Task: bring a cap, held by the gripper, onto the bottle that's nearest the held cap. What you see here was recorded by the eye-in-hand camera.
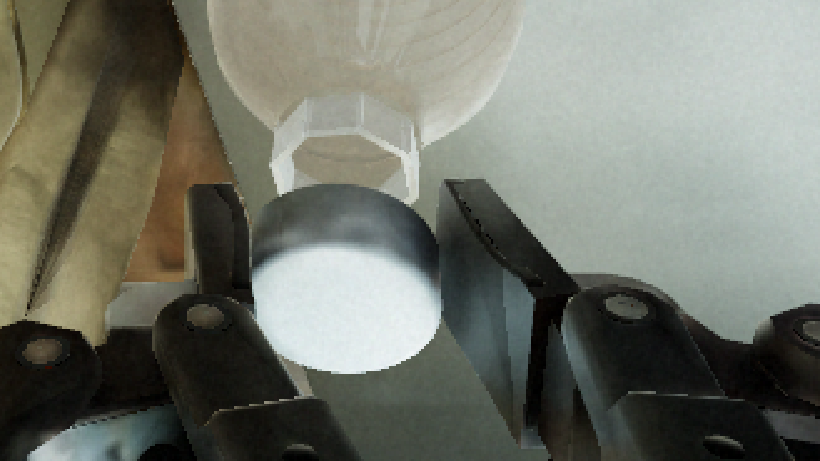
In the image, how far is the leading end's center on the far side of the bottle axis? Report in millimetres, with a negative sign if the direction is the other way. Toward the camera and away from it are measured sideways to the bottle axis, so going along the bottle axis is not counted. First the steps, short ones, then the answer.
Leading end at (339, 251), bottle at (343, 181)
Gap along the axis ≈ 13.4 mm
Pushed straight on, it lands at (344, 193)
Its miss has a component of 12.4 px away from the camera
Scale that way ≈ 4.34 px/mm
Offset = 12.4 / 4.34 = 2.9 mm
Answer: 2.9

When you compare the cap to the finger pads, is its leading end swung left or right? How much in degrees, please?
Right, 12°

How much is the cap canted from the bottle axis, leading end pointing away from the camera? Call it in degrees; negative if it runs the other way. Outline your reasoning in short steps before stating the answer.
If it were straight, the cap would be seen about 47° from end-on
It's seen about 46° from end-on
Its tail end leans 47 - 46 = 1° towards the camera, so its leading end points away from the camera
Answer: 1
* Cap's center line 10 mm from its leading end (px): (337, 298)
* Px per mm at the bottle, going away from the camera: 4.4
